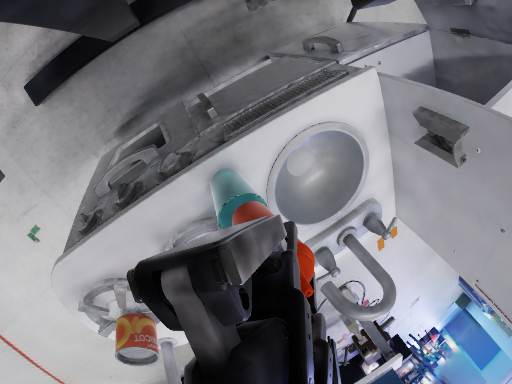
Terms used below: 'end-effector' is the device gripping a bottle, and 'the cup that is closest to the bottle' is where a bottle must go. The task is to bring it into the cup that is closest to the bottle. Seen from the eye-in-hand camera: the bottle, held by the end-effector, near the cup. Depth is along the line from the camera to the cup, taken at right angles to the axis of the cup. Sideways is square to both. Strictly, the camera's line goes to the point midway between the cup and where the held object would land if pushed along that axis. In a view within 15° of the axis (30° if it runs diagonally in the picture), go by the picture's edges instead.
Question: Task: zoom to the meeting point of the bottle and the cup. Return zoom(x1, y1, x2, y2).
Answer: zoom(120, 140, 360, 380)
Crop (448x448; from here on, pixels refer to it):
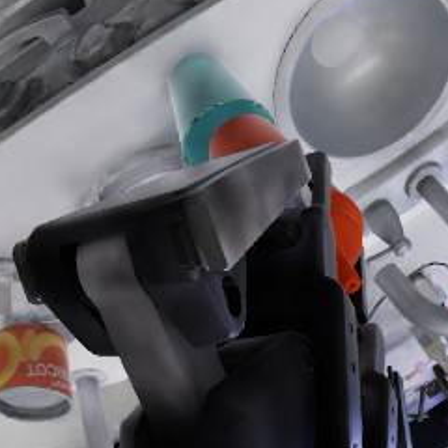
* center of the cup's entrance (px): (230, 141)
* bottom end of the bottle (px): (244, 148)
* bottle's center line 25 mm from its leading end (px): (260, 169)
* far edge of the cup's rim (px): (246, 171)
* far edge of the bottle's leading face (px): (260, 176)
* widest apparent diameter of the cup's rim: 92 px
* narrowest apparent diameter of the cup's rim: 71 px
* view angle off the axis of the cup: 40°
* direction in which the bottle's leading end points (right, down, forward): [-0.28, -0.25, 0.93]
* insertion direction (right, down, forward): [-0.33, -0.49, 0.80]
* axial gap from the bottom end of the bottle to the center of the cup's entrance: 14 mm
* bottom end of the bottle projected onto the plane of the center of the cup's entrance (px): (235, 132)
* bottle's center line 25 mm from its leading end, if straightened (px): (262, 181)
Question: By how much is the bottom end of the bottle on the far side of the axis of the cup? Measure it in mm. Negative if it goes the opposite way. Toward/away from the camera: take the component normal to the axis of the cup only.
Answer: -3
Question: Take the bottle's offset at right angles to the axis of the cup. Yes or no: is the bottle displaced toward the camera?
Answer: Yes
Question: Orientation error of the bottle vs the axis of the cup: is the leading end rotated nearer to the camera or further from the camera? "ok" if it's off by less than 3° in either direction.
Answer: further
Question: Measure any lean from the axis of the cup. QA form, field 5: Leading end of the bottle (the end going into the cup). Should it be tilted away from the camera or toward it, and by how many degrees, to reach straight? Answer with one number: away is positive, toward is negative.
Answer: -15°
